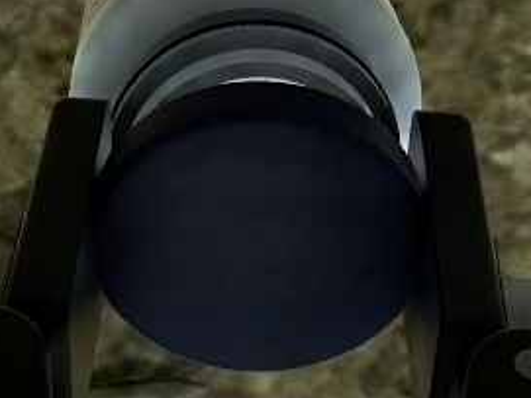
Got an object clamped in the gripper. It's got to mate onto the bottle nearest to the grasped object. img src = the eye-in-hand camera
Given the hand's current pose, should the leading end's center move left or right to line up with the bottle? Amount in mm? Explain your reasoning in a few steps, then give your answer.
Leading end at (259, 217), bottle at (256, 186)
Gap along the axis ≈ 9.4 mm
Pushed straight on, it lands at (254, 181)
Its miss has a component of 1.3 px left
Scale that way ≈ 8.08 px/mm
Offset = 1.3 / 8.08 = 0.2 mm
Final answer: 0.2 mm right
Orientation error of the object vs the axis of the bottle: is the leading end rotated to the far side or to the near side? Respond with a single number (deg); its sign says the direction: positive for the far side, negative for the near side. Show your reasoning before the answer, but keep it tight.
If it were straight, the object would be seen about 28° from end-on
It's seen about 40° from end-on
Its back end leans 40 - 28 = 12° to the far side, so its leading end points to the near side
Final answer: -12
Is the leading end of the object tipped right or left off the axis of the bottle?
right
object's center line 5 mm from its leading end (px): (258, 245)
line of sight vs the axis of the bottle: 26°
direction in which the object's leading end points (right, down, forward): [0.00, -0.52, 0.86]
